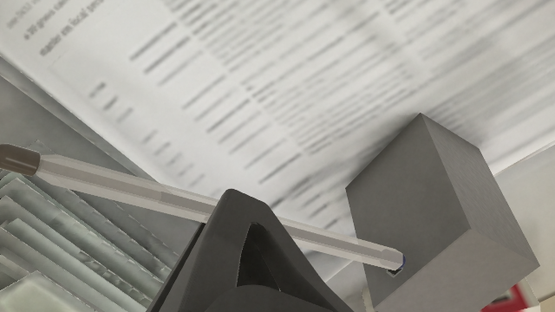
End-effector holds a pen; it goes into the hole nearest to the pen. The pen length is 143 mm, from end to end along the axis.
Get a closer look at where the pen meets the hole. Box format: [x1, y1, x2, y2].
[330, 152, 490, 312]
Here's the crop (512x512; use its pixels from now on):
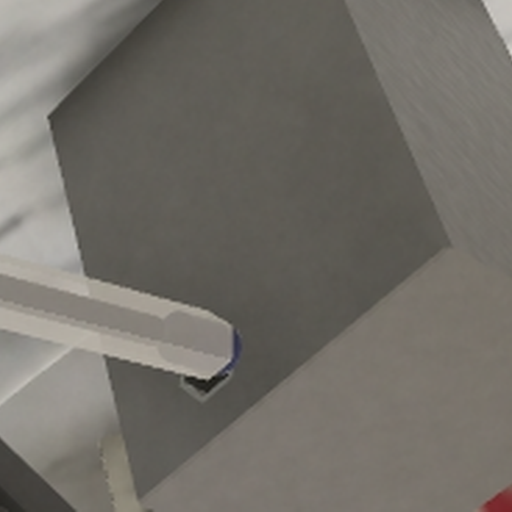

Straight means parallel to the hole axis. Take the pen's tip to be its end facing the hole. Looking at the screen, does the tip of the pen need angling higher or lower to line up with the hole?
Lower

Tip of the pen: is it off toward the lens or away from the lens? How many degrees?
Away from the lens, 10°

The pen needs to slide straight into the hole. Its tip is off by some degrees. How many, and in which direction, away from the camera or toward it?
10 degrees, away from the camera.

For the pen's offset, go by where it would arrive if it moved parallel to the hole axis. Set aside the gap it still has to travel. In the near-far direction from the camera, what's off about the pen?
It's too near the camera.

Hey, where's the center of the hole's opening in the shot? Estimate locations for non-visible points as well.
(208, 361)

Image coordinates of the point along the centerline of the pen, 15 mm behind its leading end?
(130, 324)

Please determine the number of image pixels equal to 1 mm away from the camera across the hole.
5.3

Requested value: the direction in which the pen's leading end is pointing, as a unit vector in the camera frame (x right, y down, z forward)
[0.78, 0.27, 0.57]

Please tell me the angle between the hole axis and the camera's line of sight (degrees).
52 degrees

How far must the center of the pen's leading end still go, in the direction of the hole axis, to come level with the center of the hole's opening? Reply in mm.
9.2 mm

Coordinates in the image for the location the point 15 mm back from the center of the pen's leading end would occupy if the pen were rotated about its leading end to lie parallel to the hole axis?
(122, 302)

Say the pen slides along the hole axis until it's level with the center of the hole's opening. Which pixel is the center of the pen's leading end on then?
(281, 376)
